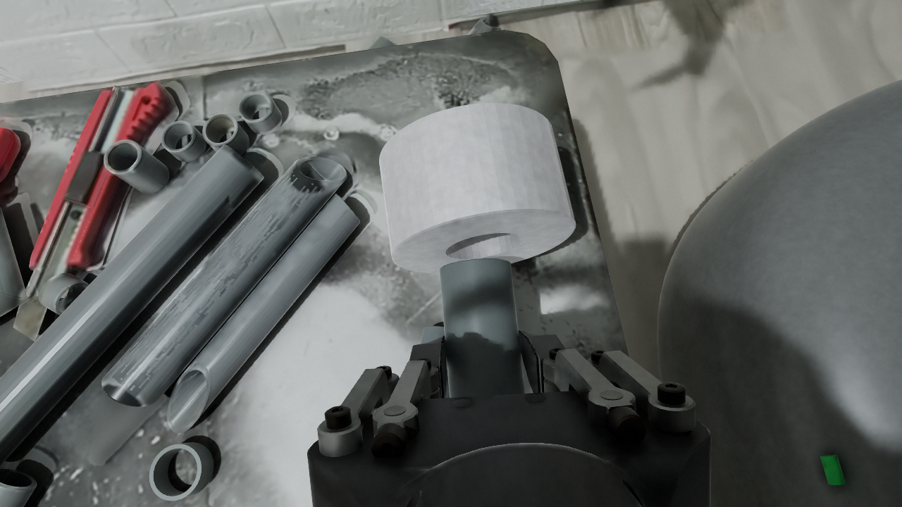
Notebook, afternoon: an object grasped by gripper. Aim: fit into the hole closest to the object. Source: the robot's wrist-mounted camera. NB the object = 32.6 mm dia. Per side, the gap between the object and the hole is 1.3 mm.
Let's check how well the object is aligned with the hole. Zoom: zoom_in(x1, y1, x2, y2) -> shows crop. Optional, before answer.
zoom_in(360, 220, 580, 440)
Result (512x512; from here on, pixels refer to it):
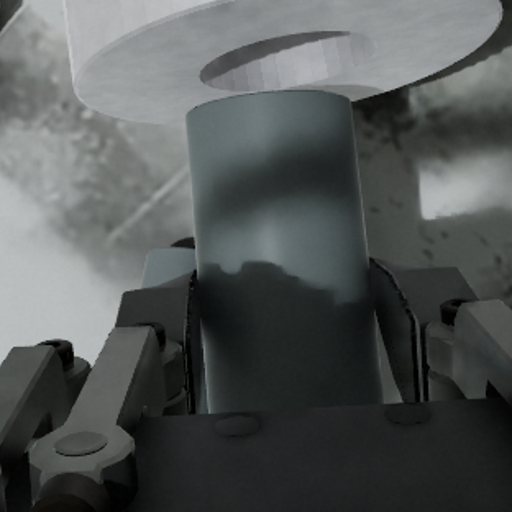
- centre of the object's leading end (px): (267, 108)
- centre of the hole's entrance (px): (288, 63)
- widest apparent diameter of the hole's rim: 180 px
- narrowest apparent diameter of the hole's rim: 51 px
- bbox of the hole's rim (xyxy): [199, 31, 377, 91]
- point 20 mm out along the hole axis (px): (306, 160)
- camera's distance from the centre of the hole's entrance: 23.7 cm
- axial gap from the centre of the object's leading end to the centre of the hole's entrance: 7.9 mm
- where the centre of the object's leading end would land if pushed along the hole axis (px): (260, 71)
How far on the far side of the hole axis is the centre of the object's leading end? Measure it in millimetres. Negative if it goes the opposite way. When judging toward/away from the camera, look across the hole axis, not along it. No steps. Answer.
2.1
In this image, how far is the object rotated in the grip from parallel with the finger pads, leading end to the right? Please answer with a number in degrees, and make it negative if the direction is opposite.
-0.6
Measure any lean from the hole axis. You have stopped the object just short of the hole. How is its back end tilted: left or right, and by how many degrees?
Left, 4.6°
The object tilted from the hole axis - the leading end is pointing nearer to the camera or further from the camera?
nearer
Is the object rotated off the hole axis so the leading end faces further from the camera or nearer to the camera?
nearer
